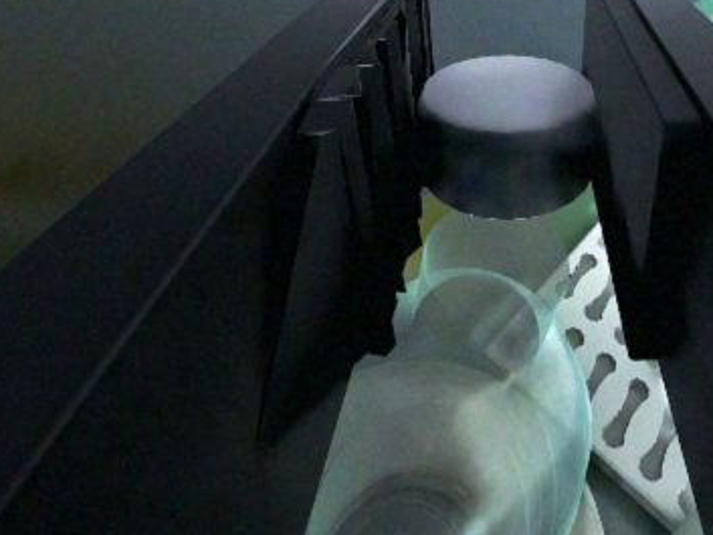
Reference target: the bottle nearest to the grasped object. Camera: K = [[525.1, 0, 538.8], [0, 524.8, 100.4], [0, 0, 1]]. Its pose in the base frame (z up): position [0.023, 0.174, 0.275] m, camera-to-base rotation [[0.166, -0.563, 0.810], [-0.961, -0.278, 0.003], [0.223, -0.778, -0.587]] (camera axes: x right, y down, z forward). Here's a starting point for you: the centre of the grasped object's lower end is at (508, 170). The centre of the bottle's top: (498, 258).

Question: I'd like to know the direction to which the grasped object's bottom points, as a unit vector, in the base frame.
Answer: [-0.14, -0.22, -0.96]
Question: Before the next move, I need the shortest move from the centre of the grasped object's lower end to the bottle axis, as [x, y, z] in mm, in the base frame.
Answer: [-8.5, -2.1, 0.0]
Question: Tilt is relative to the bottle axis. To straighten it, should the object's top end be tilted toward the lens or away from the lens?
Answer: Toward the lens, 9 degrees.
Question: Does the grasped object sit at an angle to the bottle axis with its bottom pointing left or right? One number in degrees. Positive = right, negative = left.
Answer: 13
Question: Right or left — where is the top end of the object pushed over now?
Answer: It is pushed over to the left.
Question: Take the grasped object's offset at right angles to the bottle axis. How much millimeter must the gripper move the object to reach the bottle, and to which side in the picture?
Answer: 2.0 mm to the right
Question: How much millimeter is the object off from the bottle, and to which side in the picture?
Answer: 2.0 mm to the left
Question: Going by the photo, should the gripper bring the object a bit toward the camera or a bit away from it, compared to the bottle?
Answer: A bit toward the camera, 8.5 mm.
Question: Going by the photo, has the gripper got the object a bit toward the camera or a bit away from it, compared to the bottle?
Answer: A bit away from the camera, 8.5 mm.
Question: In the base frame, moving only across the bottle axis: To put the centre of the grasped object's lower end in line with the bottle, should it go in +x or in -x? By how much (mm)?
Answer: 8.5 mm -x
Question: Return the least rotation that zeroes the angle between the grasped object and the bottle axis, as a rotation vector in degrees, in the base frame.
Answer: [13, -8, 0]
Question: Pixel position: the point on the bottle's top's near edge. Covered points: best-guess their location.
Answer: (479, 327)
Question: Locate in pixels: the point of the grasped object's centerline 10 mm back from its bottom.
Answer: (508, 111)
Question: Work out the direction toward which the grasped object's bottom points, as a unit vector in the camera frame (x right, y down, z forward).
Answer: [-0.02, 0.89, 0.45]
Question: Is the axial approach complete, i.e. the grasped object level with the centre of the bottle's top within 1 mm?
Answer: No
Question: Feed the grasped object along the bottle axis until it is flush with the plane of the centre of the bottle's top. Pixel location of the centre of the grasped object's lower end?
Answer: (497, 212)
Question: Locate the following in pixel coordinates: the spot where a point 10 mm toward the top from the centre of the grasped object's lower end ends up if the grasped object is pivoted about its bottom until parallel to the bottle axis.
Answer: (522, 120)
